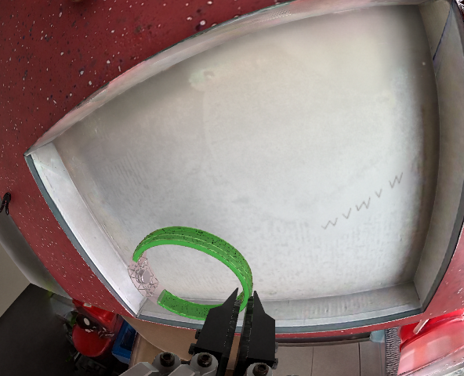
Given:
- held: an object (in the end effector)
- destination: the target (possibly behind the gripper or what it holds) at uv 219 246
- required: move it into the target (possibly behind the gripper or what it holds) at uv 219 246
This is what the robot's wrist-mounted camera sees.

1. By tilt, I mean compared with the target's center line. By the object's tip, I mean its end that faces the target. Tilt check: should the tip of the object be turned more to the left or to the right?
right
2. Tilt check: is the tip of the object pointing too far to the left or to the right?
left
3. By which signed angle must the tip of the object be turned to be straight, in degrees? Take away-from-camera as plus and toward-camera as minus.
-5.0°
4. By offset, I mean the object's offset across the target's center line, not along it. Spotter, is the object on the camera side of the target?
No
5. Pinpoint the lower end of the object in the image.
(191, 273)
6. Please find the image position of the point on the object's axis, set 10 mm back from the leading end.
(186, 284)
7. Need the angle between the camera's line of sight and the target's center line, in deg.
46.9
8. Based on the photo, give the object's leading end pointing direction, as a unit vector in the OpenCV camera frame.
[0.23, -0.43, 0.87]
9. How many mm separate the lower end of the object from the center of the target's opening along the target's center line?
8.9 mm
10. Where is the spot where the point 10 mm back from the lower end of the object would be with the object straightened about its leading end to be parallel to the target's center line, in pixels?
(185, 285)
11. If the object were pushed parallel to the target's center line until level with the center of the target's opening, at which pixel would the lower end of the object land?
(196, 263)
